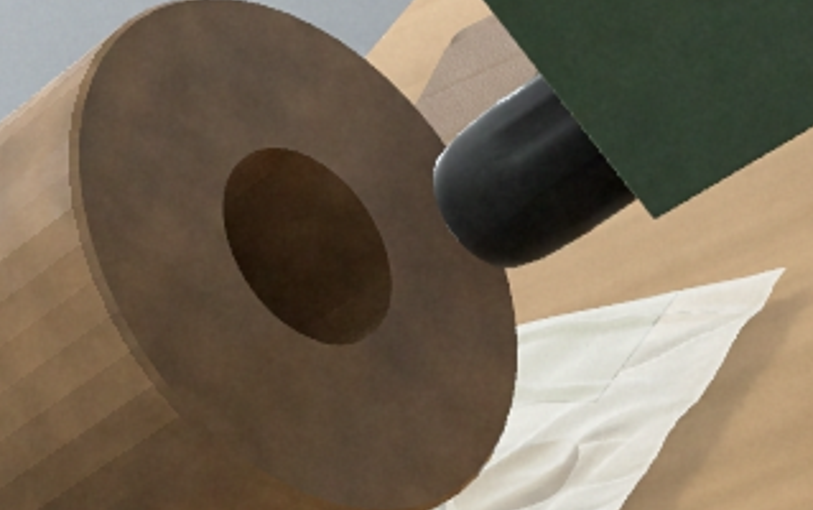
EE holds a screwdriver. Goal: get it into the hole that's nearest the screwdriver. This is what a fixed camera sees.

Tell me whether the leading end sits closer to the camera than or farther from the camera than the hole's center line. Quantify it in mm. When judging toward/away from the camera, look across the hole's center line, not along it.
4 mm farther
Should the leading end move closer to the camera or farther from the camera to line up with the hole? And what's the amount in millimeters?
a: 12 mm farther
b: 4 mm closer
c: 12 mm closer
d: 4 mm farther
b
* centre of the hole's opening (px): (308, 245)
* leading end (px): (476, 212)
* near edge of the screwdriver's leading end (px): (440, 238)
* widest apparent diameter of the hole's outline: 218 px
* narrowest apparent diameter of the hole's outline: 140 px
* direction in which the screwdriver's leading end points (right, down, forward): [-0.63, 0.49, 0.60]
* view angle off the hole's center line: 50°
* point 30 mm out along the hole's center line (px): (615, 35)
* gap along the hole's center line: 11 mm
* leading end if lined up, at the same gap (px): (410, 175)
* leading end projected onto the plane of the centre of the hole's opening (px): (374, 280)
